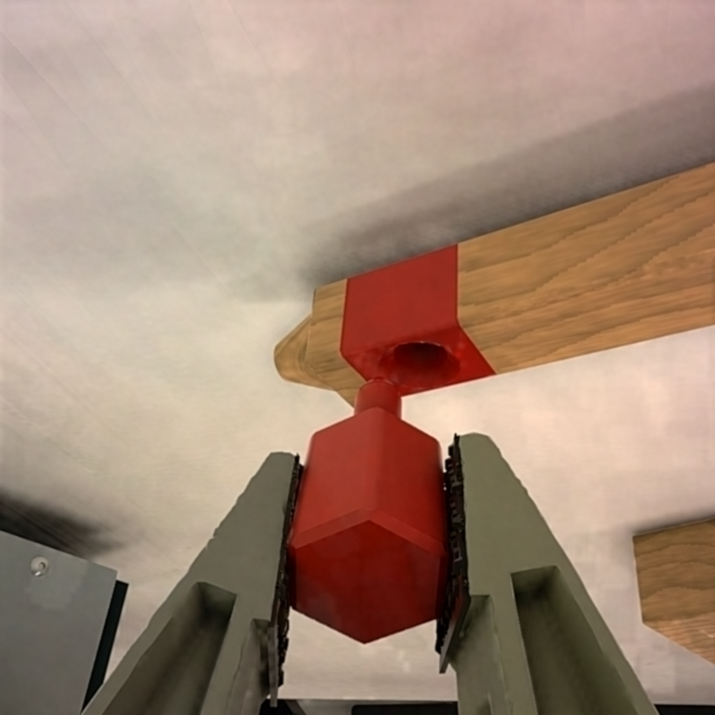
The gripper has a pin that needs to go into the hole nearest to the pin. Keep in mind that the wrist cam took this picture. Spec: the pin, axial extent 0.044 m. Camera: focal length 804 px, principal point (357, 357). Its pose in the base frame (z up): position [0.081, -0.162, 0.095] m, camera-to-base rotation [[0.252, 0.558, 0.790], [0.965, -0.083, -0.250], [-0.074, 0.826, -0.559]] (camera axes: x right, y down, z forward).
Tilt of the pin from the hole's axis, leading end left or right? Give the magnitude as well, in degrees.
left, 1 degree
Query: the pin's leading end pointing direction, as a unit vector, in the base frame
[0.47, -0.13, -0.88]
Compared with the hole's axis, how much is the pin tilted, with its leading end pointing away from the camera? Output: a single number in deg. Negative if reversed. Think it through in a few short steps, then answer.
If it were straight, the pin would be seen about 58° from end-on
It's seen about 29° from end-on
Its rear end leans 58 - 29 = 29° closer to the camera, so its leading end points farther from the camera
=> 29
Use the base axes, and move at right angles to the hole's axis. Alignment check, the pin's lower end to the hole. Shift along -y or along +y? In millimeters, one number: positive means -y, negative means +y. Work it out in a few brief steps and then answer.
Move right ≈ 6.1 mm, along [0.24, 0.97, 0.00]
Move farther from the camera ≈ -0.5 mm, along [0.97, -0.24, 0.00]
y: 6.1 × 0.97 + -0.5 × -0.24 = 6.0 mm
=> -6.0
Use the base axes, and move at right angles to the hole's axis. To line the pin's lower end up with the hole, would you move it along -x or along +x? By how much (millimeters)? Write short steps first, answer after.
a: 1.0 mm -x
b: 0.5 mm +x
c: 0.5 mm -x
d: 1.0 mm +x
Move right ≈ 6.1 mm, along [0.24, 0.97, 0.00]
Move farther from the camera ≈ -0.5 mm, along [0.97, -0.24, 0.00]
x: 6.1 × 0.24 + -0.5 × 0.97 = 1.0 mm
=> d
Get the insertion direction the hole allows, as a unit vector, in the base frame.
[0.00, 0.00, -1.00]
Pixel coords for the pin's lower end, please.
(379, 384)
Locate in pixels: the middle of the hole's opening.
(419, 365)
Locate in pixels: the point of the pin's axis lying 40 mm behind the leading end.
(368, 559)
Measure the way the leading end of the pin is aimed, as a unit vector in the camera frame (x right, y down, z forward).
[0.06, -0.45, 0.89]
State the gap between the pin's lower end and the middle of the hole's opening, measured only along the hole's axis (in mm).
3.6 mm
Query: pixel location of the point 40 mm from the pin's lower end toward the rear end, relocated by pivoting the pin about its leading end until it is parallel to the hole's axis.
(361, 650)
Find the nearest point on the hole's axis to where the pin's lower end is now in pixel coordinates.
(419, 385)
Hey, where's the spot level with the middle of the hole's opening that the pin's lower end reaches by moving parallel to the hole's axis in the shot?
(380, 365)
